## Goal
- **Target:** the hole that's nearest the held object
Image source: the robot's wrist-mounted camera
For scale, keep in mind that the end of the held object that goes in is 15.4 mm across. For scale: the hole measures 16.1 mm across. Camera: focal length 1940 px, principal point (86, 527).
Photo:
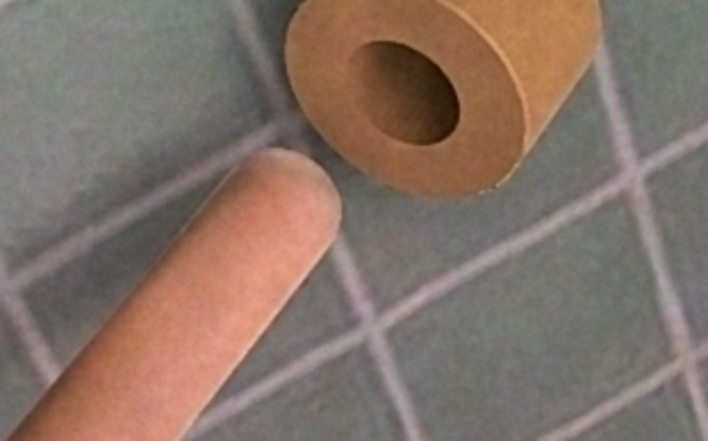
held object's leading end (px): (298, 186)
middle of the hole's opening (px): (401, 93)
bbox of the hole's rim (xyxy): [344, 40, 460, 145]
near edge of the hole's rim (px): (429, 58)
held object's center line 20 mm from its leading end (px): (220, 283)
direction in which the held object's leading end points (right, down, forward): [0.52, -0.67, 0.52]
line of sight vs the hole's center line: 48.8°
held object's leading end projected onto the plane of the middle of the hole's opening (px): (356, 111)
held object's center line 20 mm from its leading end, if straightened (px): (215, 292)
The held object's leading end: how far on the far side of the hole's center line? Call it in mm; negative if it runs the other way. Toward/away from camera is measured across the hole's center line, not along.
+8
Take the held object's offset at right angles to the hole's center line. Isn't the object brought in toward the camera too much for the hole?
No
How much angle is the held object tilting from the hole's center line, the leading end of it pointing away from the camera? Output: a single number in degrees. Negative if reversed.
+5.5
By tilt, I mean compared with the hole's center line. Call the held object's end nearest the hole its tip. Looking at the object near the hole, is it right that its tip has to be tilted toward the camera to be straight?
Yes
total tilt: 5.5°
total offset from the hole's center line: 8 mm
